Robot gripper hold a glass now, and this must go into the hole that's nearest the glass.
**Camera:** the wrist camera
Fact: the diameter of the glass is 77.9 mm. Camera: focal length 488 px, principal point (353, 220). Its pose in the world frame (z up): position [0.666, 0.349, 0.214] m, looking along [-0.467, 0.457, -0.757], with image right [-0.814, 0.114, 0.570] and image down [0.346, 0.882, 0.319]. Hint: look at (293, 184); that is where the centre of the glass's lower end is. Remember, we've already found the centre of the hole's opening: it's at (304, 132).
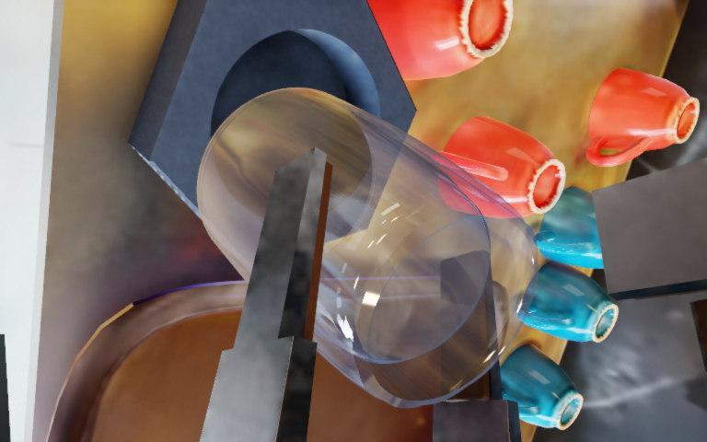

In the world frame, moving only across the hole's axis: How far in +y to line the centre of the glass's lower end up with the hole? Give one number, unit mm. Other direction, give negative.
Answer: -17.2

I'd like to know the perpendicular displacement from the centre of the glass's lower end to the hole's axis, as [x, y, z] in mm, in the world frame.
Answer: [-13.2, -17.2, 0.0]

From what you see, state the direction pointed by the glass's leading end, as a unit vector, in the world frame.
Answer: [-0.11, 0.00, -0.99]

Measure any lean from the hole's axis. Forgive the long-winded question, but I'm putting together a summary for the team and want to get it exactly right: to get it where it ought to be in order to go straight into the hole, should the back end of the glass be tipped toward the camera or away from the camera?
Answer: Away

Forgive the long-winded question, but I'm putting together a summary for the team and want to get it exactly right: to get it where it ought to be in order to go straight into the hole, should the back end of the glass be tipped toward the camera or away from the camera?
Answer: Away

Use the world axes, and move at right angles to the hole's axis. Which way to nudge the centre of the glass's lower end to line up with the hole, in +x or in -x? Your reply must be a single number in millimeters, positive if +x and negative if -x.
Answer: -13.2

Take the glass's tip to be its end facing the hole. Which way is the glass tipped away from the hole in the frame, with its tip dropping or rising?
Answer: rising

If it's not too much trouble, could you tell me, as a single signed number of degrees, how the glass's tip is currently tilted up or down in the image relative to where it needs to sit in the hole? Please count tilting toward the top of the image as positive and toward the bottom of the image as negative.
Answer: +3.9°
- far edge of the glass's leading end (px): (363, 213)
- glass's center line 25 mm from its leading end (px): (318, 204)
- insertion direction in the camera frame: [-0.57, -0.32, 0.76]
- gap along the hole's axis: 7.9 mm
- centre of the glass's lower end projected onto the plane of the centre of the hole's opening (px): (284, 179)
